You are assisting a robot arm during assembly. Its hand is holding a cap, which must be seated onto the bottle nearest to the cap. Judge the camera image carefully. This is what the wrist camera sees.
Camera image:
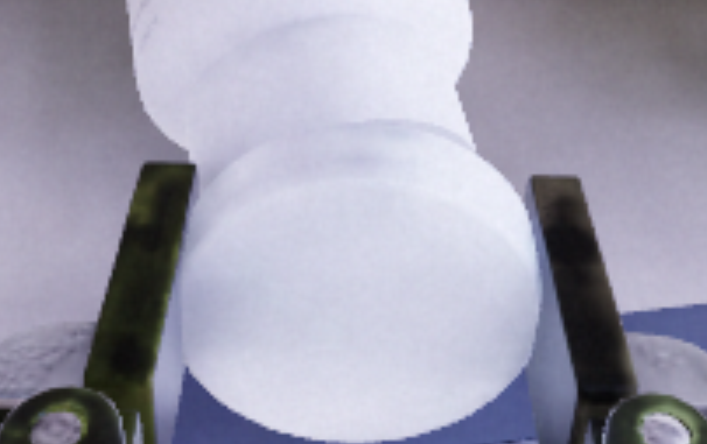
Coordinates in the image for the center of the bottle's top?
[343, 202]

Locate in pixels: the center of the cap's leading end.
[359, 260]

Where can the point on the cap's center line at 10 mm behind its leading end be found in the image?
[359, 317]

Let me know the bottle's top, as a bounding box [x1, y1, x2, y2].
[200, 119, 480, 272]

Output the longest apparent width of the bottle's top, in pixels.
287

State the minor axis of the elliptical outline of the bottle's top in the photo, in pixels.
138

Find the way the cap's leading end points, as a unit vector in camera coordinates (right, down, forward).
[-0.04, -0.52, 0.85]

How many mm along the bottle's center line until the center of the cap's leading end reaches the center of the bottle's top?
11.5 mm

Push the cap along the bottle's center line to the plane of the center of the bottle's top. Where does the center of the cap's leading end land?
[341, 186]

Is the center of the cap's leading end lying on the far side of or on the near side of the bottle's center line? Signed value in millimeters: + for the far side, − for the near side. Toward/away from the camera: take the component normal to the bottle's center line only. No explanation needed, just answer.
-4.6

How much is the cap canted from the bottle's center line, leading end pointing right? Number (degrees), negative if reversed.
10

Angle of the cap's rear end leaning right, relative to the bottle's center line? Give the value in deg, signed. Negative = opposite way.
-10

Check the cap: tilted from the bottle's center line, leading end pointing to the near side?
No

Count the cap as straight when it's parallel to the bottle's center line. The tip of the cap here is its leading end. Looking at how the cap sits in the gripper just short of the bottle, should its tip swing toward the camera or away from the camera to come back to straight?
Its tip should swing 20° toward the camera.
